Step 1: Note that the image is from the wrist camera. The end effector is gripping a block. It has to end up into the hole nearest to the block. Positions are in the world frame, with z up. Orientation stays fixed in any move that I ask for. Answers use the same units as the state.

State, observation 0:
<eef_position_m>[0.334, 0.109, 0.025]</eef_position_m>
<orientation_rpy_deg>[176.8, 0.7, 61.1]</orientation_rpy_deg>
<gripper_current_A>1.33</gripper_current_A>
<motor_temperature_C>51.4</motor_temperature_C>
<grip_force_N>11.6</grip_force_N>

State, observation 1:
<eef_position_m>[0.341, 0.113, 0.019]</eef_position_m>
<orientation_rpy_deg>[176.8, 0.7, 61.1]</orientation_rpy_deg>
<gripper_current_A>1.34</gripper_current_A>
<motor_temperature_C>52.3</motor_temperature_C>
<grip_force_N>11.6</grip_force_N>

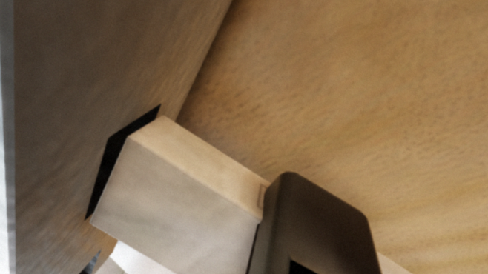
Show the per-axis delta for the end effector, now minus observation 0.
[0.007, 0.004, -0.006]
